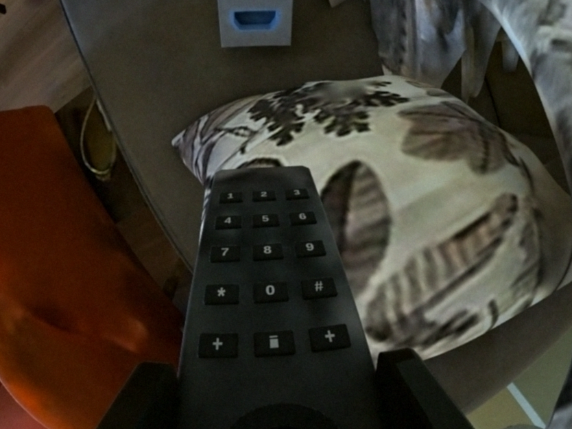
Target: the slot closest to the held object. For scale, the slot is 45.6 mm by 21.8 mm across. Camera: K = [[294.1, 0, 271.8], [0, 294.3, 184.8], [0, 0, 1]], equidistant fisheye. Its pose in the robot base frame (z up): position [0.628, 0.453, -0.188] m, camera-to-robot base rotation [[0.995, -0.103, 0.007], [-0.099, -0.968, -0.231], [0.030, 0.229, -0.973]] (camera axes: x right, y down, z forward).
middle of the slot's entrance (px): (255, 20)
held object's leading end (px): (262, 186)
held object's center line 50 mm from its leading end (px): (269, 263)
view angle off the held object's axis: 30.8 degrees
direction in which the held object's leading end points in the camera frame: [-0.07, -0.51, 0.86]
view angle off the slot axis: 17.8 degrees
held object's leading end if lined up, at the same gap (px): (263, 177)
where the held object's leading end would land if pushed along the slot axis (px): (255, 25)
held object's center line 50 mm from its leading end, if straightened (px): (268, 288)
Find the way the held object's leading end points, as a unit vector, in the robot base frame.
[-0.01, 0.30, -0.95]
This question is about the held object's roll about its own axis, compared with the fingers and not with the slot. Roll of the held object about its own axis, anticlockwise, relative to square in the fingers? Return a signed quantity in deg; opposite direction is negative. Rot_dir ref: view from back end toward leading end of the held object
-1.9
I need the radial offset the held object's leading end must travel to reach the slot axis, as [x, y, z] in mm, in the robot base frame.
[0.7, 4.8, 3.6]
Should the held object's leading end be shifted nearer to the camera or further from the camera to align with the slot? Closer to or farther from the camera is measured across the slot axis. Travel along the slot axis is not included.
nearer
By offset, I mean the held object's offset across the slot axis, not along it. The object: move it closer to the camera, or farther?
Closer
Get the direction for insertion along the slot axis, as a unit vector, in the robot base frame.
[0.02, 0.60, -0.80]
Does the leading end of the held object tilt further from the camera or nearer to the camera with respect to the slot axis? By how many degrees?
further, 19.3 degrees
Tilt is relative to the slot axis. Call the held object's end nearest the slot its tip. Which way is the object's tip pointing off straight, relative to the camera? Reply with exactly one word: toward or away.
away
